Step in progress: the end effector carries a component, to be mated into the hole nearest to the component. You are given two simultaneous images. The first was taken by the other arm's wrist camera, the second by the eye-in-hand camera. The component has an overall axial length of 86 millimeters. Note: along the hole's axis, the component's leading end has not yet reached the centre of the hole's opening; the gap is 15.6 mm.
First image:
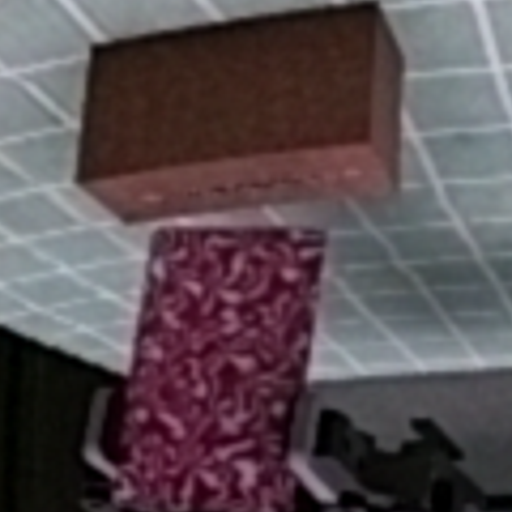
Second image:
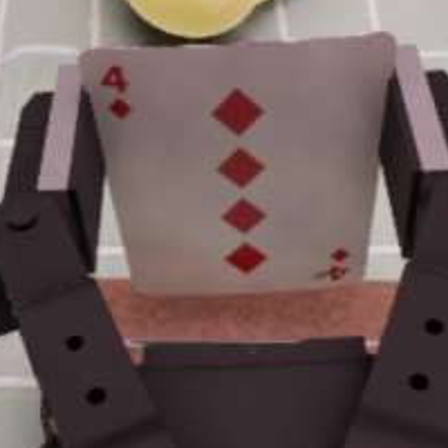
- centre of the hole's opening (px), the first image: (249, 186)
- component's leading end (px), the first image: (239, 225)
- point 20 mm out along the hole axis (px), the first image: (246, 246)
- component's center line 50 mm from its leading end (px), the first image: (215, 387)
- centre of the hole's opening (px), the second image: (244, 347)
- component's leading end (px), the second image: (249, 290)
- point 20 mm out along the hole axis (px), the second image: (251, 307)
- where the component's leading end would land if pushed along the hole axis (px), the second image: (243, 321)
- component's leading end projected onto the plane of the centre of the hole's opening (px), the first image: (242, 177)
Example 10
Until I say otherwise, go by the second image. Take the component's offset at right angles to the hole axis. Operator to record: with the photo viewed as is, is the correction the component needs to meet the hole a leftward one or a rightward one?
Rightward
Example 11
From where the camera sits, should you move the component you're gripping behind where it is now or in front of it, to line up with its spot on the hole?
In front
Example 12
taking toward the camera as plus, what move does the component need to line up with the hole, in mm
+7 mm
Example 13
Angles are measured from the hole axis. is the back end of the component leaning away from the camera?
no
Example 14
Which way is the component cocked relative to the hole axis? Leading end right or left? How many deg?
right, 6°
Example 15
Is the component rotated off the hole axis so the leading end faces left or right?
right
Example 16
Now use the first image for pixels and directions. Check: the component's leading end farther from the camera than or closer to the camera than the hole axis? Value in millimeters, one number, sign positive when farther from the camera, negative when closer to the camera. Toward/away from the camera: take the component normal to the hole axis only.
-7
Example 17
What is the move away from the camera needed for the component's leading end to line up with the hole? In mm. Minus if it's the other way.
7
